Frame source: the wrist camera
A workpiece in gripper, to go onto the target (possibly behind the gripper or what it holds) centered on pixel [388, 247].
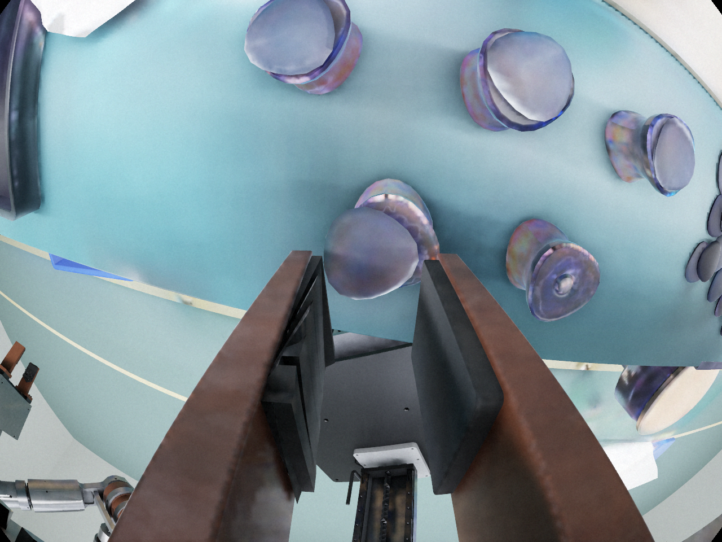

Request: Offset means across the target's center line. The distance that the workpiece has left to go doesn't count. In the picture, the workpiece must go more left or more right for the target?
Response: More right
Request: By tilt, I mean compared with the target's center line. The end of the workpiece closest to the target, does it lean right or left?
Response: It leans left.
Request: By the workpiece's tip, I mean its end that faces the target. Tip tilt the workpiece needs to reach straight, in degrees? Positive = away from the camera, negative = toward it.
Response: -7.5°
